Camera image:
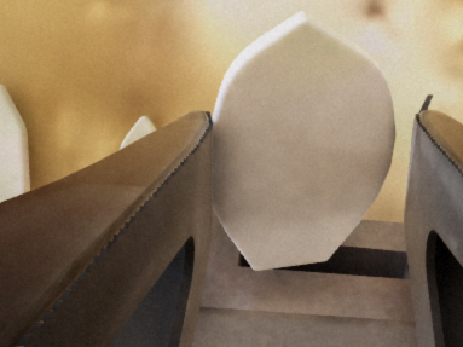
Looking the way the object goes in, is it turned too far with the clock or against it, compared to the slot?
Against it

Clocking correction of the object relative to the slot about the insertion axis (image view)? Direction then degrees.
CW 10 deg

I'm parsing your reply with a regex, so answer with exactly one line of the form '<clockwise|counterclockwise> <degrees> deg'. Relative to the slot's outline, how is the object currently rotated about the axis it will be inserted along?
counterclockwise 10 deg

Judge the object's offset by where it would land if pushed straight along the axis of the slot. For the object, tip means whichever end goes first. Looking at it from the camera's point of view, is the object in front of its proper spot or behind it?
front

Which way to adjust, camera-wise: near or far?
Far.

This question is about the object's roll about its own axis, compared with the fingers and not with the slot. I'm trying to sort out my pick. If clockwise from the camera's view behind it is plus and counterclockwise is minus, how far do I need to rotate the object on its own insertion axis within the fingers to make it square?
10°

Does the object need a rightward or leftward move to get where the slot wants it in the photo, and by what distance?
Rightward, 5.9 mm

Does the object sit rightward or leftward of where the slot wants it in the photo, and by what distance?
Leftward, 5.9 mm

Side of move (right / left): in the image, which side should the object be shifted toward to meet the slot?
Right
